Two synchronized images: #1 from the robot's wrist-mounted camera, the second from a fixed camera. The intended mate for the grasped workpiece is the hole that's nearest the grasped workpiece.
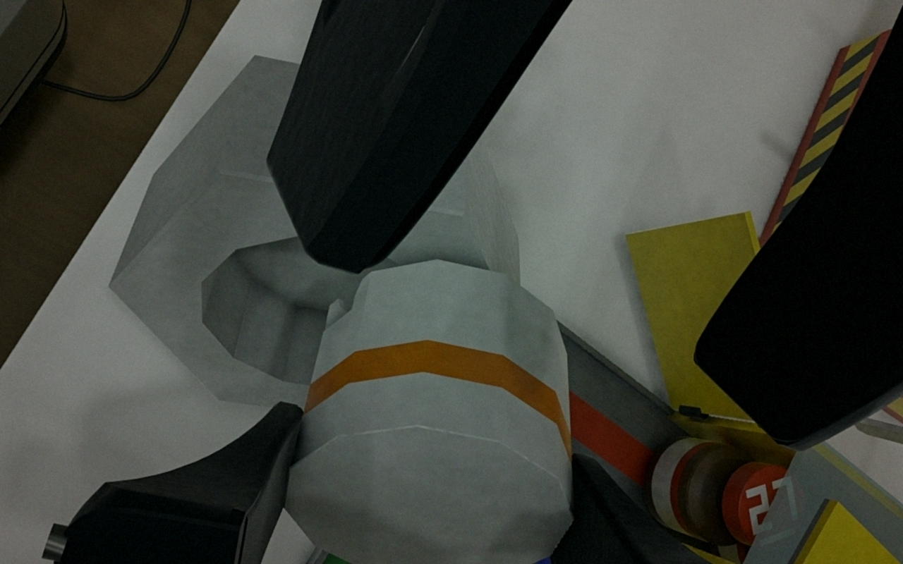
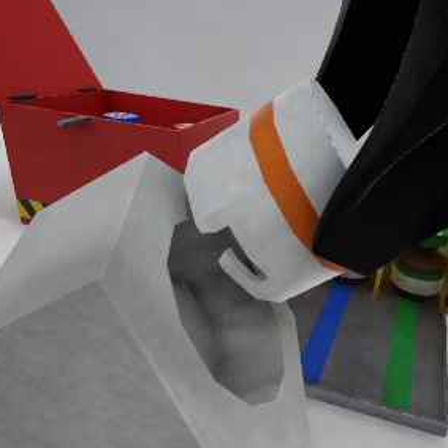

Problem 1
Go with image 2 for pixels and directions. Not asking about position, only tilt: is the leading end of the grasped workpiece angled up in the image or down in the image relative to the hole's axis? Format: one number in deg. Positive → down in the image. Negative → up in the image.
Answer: 1.8
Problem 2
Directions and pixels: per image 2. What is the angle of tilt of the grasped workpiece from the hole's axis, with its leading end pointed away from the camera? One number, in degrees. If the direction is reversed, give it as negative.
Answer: 5.7
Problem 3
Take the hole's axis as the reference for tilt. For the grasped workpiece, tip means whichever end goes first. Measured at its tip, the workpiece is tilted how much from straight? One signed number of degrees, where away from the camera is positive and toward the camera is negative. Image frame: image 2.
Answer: +5.7°
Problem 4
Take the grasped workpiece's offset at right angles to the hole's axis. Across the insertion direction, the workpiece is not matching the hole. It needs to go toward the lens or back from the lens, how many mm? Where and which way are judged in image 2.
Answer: Toward the lens, 22 mm.
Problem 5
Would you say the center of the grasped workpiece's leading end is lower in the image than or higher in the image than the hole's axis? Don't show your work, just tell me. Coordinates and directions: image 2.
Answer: Higher
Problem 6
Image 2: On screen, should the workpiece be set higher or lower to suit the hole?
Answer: lower
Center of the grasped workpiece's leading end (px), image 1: [443, 349]
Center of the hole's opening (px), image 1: [322, 321]
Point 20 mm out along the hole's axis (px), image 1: [312, 384]
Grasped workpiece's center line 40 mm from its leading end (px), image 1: [430, 481]
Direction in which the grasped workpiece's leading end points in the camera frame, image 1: [0.07, -0.69, 0.72]
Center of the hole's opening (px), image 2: [235, 305]
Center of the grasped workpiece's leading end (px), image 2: [244, 224]
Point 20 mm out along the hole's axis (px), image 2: [288, 280]
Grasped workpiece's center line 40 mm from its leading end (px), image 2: [336, 173]
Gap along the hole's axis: 8 mm
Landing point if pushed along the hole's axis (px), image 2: [227, 233]
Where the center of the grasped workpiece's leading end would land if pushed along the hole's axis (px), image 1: [444, 327]
